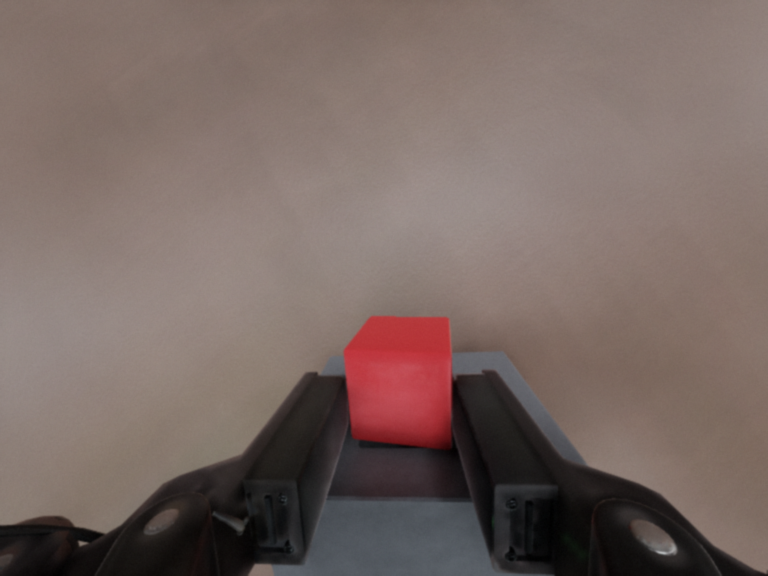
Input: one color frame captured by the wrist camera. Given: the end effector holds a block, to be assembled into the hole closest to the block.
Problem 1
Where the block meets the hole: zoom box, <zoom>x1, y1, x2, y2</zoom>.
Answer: <zoom>290, 250, 500, 460</zoom>
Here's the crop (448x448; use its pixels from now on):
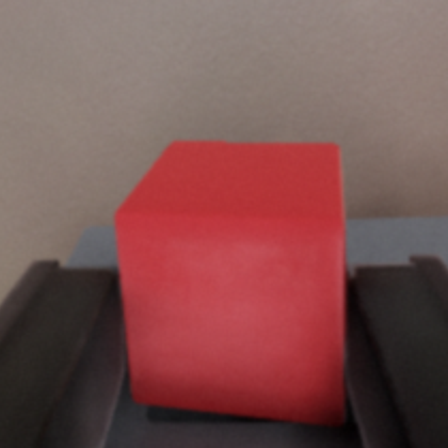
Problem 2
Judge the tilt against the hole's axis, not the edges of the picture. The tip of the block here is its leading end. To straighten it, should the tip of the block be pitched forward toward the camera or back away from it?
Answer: The tip should be pitched back away from the camera.
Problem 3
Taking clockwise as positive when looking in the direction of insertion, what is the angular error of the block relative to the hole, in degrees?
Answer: 8°
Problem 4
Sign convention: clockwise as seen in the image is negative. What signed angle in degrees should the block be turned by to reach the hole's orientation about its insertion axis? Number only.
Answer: 8
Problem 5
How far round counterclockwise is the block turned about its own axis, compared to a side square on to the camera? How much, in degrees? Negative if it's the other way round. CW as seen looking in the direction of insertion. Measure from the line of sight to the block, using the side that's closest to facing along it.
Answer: -9
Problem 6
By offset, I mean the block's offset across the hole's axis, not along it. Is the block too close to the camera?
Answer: Yes.
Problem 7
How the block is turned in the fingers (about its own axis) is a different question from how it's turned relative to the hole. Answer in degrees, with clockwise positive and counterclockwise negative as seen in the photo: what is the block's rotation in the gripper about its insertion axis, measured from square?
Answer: +8°
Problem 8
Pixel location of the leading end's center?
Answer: (248,346)
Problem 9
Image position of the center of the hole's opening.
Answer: (257,341)
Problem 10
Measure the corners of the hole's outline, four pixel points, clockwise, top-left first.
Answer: (171,285), (340,281), (379,422), (145,422)
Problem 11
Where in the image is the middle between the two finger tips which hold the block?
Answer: (231,307)
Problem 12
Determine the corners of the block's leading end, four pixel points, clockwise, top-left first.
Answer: (180,287), (341,299), (346,432), (129,406)
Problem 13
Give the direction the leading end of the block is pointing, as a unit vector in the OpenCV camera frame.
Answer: [0.06, 0.98, 0.21]
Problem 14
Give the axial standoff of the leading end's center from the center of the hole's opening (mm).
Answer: 1 mm
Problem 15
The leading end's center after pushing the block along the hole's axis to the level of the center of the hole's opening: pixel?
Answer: (248,350)
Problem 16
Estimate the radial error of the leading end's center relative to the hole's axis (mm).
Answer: 3 mm
